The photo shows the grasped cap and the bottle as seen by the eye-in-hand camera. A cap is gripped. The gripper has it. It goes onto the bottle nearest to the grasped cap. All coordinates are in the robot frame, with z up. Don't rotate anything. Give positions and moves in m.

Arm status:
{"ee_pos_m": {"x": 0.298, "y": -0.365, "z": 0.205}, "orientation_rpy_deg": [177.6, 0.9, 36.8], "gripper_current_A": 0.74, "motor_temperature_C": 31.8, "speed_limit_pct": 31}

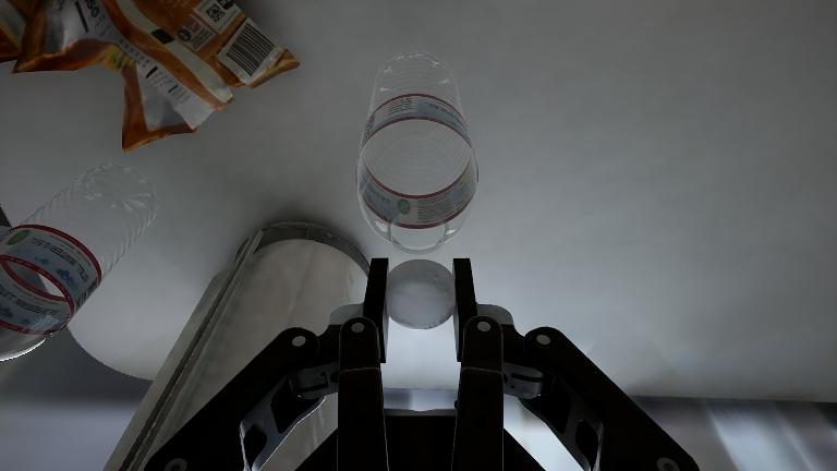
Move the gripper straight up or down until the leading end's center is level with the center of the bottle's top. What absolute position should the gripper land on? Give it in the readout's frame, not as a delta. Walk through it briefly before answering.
Now at {"x": 0.298, "y": -0.365, "z": 0.205}
Move by {"x": 0.000, "y": 0.000, "z": -0.020}
x: 0.298 + 0.000 = 0.298
y: -0.365 + 0.000 = -0.365
z: 0.205 - 0.020 = 0.185
=> {"x": 0.298, "y": -0.365, "z": 0.185}

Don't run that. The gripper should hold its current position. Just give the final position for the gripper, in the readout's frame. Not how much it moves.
{"x": 0.298, "y": -0.365, "z": 0.205}
